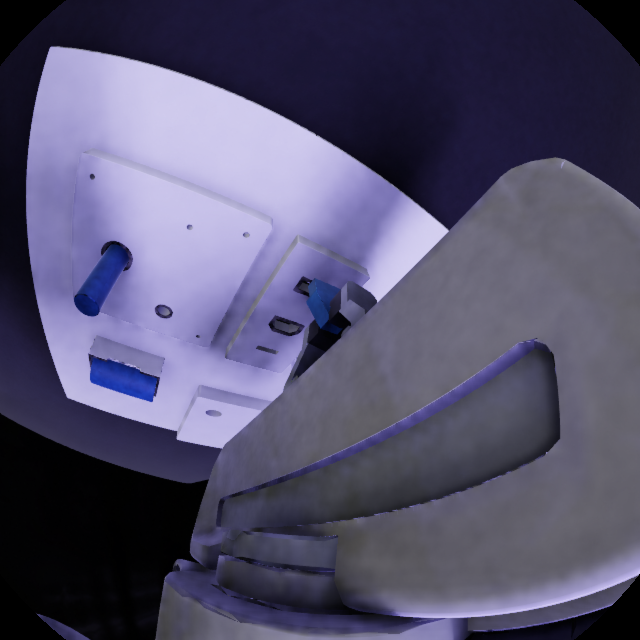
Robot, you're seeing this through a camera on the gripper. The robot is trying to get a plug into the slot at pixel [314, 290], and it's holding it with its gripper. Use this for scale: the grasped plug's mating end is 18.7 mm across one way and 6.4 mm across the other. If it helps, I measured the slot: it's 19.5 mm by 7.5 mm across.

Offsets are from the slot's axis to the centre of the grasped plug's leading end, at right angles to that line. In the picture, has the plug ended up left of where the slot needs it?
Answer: No
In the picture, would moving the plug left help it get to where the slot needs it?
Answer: Yes
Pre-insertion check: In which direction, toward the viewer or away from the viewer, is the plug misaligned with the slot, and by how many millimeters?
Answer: Toward the viewer, 13.3 mm
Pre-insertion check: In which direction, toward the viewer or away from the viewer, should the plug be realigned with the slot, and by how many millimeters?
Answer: Away from the viewer, 13.3 mm
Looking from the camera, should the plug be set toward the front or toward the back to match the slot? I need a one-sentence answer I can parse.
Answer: It should be set toward the back.
